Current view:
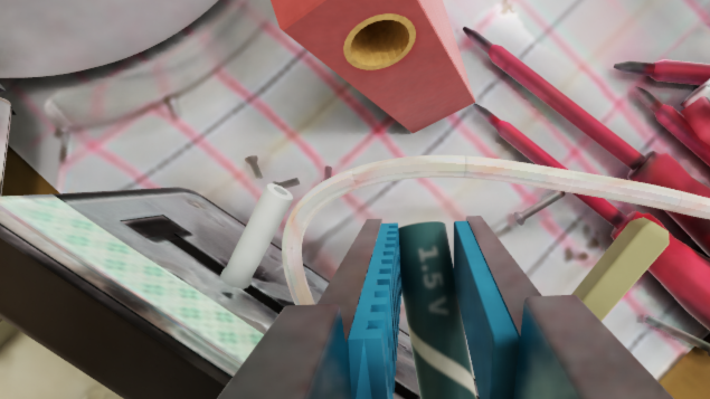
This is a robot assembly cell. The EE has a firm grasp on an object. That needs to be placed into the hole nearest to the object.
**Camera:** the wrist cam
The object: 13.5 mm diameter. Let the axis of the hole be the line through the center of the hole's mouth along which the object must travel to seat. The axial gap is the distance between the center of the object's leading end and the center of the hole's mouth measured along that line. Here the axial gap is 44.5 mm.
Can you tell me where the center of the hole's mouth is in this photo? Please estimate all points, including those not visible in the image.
(380, 44)
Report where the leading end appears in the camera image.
(418, 227)
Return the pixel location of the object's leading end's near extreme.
(415, 222)
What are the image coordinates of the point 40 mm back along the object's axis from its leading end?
(446, 387)
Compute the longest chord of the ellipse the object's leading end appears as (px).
55 px
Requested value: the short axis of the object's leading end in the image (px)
11 px
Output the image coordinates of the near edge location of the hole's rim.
(374, 22)
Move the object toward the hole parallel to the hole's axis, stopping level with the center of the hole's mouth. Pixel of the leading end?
(361, 55)
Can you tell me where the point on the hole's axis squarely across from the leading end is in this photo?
(437, 219)
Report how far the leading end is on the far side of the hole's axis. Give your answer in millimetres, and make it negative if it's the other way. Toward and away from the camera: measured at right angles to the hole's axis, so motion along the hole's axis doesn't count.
1.5
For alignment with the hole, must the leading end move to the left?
no
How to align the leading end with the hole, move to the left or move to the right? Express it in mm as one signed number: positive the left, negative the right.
-5.1
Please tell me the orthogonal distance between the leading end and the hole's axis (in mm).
5.3 mm
